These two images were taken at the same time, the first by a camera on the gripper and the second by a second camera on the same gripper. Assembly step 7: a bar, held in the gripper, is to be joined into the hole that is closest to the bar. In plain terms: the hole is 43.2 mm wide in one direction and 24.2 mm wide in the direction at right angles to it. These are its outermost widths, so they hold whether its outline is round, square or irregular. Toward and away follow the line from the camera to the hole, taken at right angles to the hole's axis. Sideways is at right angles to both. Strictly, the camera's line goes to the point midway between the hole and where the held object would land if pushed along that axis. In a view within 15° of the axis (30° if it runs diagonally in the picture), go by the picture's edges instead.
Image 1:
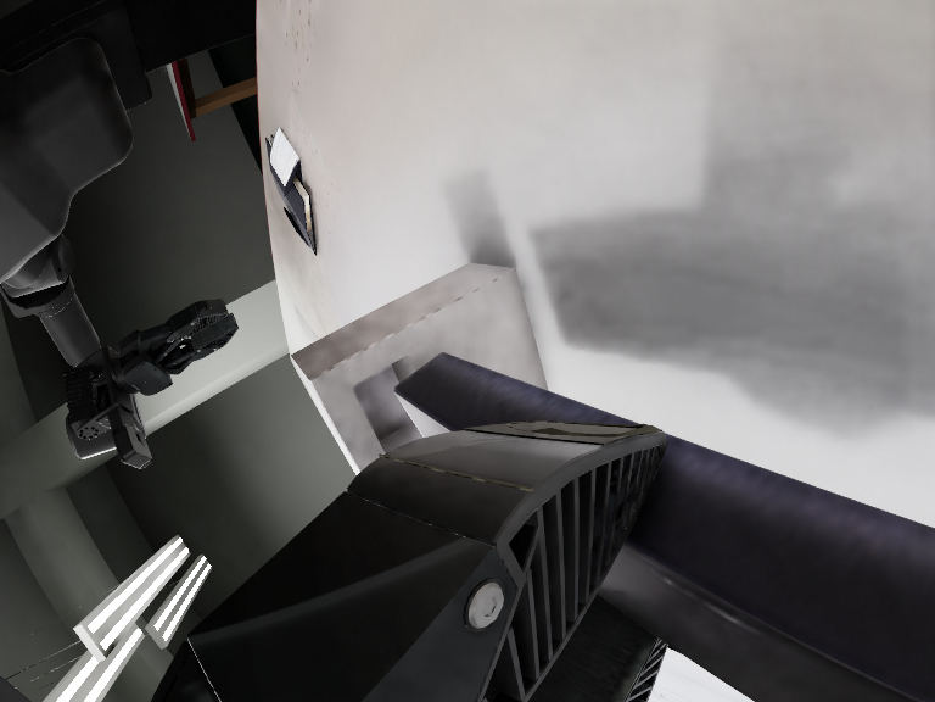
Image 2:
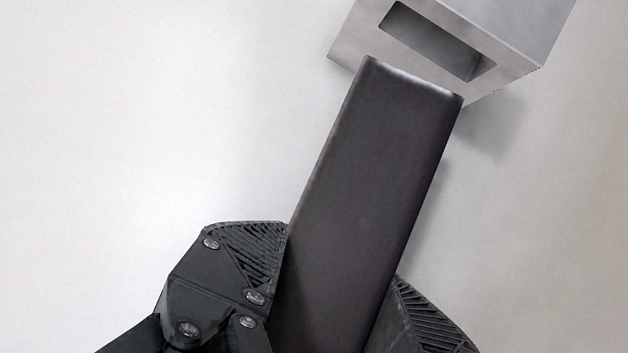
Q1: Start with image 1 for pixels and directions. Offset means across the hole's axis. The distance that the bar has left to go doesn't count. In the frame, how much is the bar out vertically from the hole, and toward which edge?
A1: 10.4 mm, toward the top edge

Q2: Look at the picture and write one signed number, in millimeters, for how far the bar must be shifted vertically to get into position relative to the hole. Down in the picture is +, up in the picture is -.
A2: +10.4 mm

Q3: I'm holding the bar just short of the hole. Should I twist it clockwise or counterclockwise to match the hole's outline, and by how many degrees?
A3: Clockwise, 6.8 degrees.

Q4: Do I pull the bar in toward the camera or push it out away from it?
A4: Pull it in toward the camera, 4.0 mm.

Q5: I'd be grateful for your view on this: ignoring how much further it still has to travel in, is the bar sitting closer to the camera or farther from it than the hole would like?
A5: farther

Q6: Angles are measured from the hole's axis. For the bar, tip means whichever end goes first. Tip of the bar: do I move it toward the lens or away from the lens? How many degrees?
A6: Toward the lens, 5.5°

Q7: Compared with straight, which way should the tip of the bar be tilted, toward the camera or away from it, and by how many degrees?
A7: Toward the camera, 5.5°

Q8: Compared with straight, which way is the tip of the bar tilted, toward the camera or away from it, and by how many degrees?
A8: Away from the camera, 5.5°

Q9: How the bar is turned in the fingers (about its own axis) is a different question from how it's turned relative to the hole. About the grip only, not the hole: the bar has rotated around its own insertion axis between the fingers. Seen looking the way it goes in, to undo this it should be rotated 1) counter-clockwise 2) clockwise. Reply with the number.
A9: 2

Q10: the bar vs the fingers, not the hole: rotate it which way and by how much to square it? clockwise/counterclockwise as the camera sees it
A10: clockwise, 5.1°

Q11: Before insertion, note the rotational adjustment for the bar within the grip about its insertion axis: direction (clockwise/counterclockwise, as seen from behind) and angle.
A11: Clockwise, 5.1°
